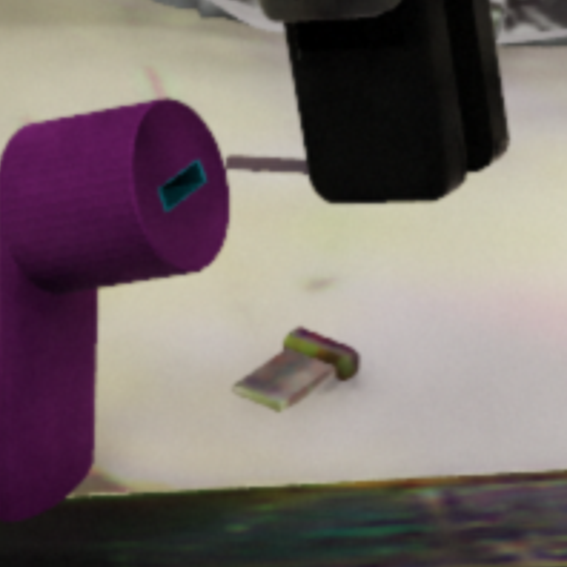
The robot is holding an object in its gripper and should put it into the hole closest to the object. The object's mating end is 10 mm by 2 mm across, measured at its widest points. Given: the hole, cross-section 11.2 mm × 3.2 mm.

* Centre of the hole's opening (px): [182, 185]
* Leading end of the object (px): [243, 164]
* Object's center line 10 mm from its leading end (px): [305, 167]
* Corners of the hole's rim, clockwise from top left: [160, 188], [197, 161], [203, 181], [167, 209]
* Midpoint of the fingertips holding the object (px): [416, 177]
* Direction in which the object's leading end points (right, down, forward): [-0.92, -0.07, 0.38]
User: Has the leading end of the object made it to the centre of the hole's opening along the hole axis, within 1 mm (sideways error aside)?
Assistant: No
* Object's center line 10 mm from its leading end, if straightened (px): [303, 153]
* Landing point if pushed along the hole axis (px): [198, 172]
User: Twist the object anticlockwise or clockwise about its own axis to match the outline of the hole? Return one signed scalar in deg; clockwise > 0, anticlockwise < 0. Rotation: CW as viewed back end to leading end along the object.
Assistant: -23.8
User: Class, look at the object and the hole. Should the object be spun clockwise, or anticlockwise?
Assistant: anticlockwise
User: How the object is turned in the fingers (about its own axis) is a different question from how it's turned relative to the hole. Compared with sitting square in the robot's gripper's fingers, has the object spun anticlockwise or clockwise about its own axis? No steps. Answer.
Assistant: Clockwise
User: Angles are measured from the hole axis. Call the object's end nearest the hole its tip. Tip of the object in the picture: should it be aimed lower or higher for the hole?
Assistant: lower
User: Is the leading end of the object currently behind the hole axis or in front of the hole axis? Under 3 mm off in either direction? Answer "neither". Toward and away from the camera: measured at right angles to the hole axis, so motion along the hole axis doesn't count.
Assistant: Behind
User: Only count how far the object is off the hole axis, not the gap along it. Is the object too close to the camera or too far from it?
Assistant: Too far
